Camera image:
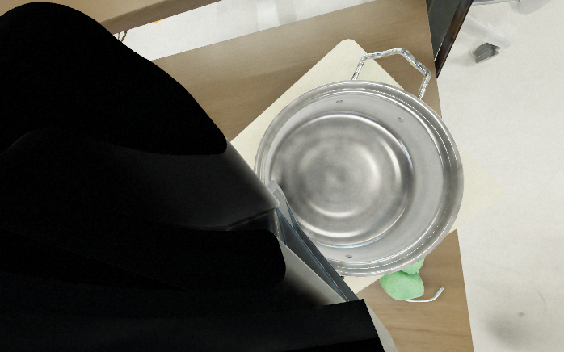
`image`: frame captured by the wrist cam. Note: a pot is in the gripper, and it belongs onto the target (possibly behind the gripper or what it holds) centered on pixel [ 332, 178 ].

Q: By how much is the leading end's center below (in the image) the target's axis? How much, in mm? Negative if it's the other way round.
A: -0.7

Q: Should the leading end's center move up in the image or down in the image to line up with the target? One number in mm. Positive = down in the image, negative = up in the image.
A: 0.7

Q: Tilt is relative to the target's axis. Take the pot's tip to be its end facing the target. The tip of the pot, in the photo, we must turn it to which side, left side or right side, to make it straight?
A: right

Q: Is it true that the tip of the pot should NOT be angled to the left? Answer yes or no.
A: yes
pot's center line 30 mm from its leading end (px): (350, 175)
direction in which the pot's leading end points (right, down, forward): [0.16, 0.06, 0.99]
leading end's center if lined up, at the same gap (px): (336, 179)
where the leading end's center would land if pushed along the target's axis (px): (332, 177)
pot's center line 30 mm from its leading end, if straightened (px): (346, 178)
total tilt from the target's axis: 5 deg
